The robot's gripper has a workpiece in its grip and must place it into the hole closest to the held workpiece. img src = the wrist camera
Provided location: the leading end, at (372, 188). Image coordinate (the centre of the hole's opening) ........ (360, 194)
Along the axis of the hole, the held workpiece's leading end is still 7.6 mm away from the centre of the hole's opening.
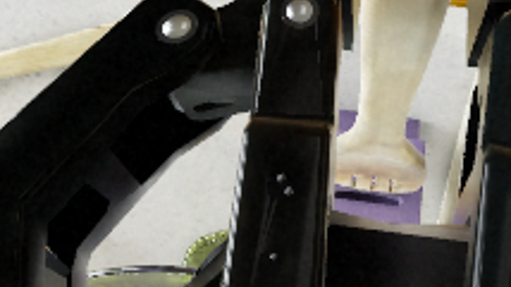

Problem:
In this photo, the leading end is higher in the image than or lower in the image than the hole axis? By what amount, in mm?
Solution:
Higher, 1.5 mm
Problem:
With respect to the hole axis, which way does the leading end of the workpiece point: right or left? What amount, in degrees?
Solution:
Right, 1 degree
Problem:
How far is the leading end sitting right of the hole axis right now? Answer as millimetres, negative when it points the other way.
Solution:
6.2
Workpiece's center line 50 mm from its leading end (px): (376, 164)
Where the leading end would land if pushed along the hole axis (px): (371, 191)
